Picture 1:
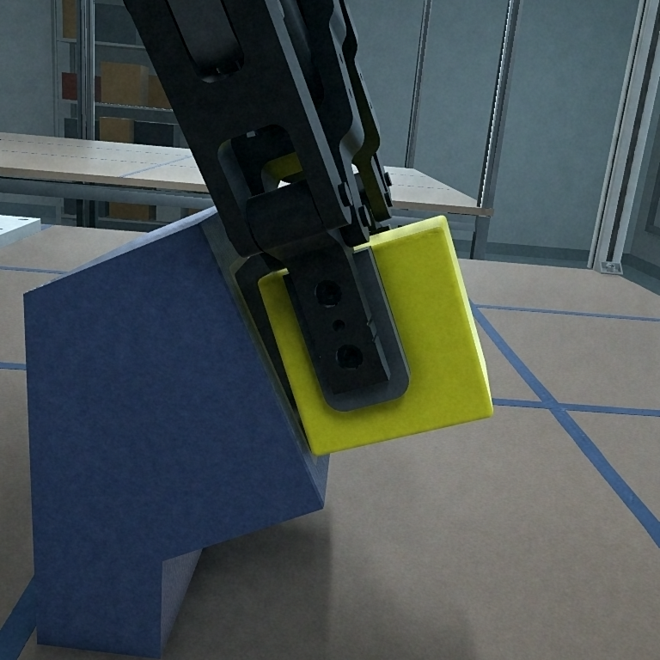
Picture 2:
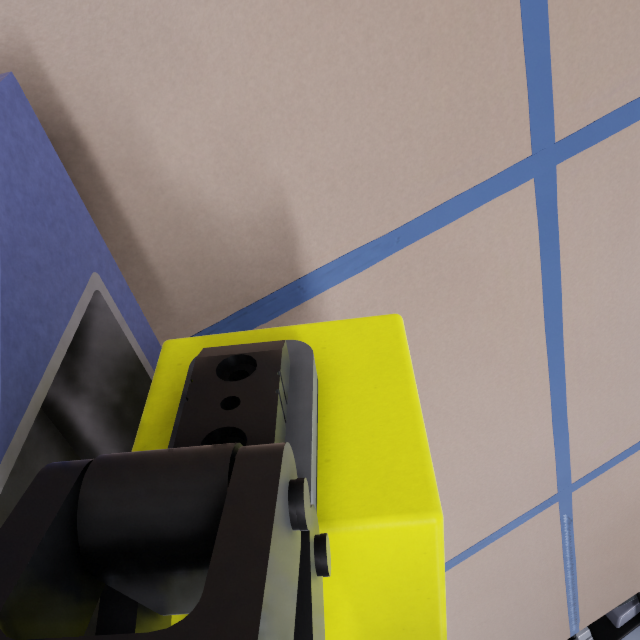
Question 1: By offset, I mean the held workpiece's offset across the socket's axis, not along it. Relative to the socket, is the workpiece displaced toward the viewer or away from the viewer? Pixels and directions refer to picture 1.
Toward the viewer
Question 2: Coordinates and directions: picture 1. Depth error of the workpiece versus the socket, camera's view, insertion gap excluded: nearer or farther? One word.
nearer
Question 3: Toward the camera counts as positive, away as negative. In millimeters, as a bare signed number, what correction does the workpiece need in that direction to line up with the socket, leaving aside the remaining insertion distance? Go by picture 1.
-9.8
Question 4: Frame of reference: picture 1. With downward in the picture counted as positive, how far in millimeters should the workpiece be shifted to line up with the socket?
-4.5 mm
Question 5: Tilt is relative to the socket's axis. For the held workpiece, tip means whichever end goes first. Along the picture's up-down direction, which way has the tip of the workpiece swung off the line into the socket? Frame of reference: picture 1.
Upward
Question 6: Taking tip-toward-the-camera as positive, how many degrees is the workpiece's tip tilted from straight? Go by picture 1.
-4 degrees
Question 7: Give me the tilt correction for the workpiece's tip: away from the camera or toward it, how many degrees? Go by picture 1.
Toward the camera, 4°
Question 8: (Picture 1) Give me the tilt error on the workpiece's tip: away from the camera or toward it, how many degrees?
Away from the camera, 4°
